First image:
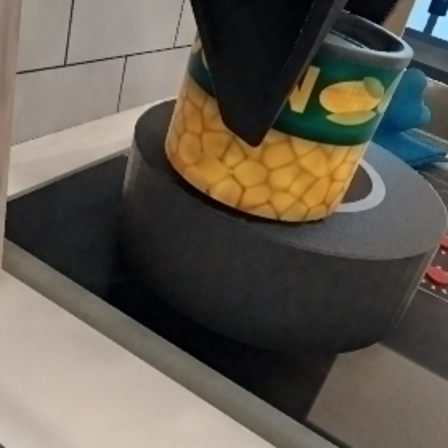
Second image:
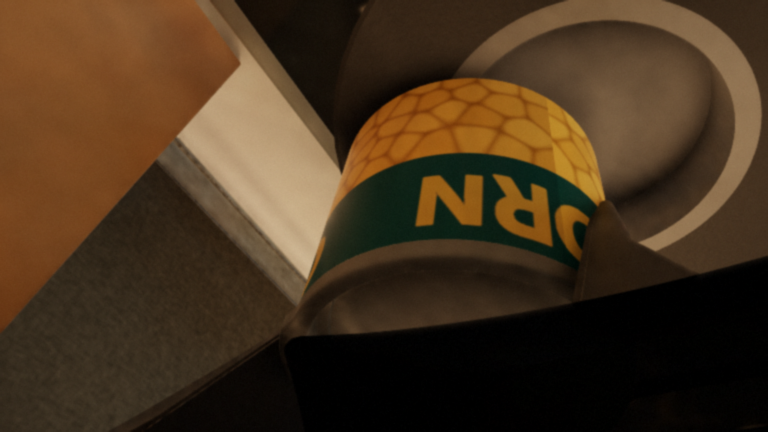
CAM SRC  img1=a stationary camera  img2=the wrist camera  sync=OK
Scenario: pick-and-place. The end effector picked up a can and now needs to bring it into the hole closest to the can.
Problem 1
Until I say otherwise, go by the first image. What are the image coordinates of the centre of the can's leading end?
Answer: (254, 166)
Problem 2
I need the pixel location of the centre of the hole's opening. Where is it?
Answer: (293, 158)
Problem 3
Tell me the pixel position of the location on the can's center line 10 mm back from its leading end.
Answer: (263, 141)
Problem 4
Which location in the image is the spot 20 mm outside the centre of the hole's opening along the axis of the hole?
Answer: (309, 113)
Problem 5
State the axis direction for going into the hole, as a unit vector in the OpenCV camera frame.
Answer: [-0.26, 0.86, 0.43]
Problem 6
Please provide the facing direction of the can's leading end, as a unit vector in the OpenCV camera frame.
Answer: [-0.30, 0.84, 0.46]
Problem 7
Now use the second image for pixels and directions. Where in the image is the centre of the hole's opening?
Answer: (583, 154)
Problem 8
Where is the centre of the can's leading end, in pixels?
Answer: (467, 190)
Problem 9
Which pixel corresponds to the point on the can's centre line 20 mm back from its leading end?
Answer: (464, 243)
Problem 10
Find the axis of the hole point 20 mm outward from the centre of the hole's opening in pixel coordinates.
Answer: (594, 202)
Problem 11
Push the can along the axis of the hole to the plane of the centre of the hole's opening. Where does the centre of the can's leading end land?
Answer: (467, 183)
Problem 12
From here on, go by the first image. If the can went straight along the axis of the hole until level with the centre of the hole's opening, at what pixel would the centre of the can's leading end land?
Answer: (251, 175)
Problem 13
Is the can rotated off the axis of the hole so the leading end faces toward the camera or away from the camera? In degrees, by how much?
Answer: 1° away
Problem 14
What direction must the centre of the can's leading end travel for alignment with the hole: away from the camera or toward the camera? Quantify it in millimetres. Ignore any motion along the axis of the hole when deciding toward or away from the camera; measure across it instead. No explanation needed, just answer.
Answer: 26.8 mm away
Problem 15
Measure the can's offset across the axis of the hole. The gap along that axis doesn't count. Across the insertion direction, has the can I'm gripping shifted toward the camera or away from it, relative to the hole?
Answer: It has shifted toward the camera.
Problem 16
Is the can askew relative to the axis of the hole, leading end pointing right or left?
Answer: left
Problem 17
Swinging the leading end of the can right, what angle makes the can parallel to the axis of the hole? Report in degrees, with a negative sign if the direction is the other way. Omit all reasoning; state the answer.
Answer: 3
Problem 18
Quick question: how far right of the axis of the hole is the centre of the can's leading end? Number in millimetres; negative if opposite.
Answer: -13.0
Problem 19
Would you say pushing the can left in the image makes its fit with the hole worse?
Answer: Yes
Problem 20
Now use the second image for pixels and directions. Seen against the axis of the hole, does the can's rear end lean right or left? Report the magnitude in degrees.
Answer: 1° right
